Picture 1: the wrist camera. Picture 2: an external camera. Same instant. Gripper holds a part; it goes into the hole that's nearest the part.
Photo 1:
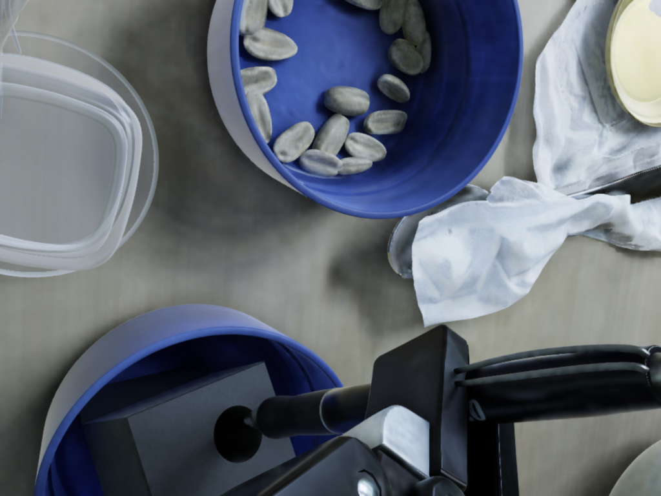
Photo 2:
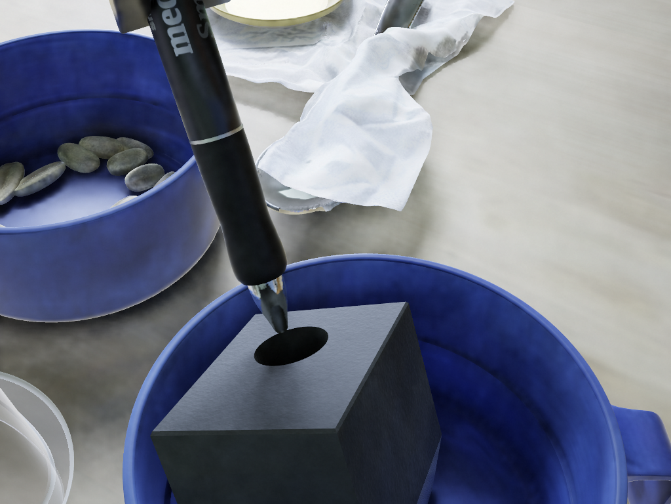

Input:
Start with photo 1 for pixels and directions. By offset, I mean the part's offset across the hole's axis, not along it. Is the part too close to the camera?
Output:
No.
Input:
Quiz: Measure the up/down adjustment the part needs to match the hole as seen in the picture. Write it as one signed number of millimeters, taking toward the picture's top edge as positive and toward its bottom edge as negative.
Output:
-3.7 mm
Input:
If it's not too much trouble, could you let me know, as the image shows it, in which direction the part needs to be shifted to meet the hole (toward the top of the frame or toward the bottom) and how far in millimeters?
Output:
Toward the bottom of the frame, 3.7 mm
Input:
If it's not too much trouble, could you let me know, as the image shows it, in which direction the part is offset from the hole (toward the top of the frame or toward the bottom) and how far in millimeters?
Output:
Toward the top of the frame, 3.7 mm
